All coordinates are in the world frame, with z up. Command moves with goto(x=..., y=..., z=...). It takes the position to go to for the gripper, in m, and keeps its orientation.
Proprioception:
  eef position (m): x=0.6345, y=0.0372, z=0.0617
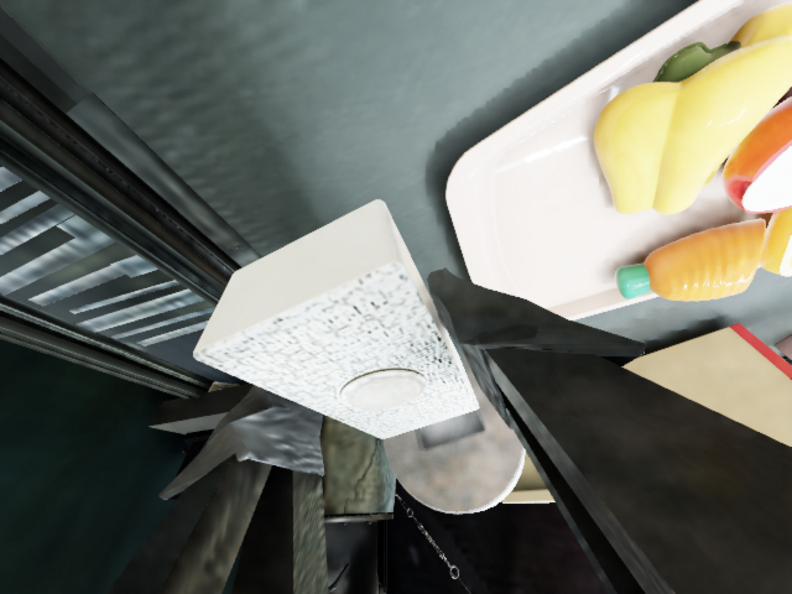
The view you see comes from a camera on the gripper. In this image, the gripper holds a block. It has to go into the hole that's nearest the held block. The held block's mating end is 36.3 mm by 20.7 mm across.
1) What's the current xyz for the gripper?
x=0.6345, y=0.0372, z=0.0617
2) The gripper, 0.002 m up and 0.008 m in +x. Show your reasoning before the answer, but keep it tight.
Now at x=0.6345, y=0.0372, z=0.0617
Move by x=0.0080, y=0.0000, z=0.0020
x: 0.6345 + 0.0080 = 0.6425
y: 0.0372 + 0.0000 = 0.0372
z: 0.0617 + 0.0020 = 0.0637
So: goto(x=0.6425, y=0.0372, z=0.0637)
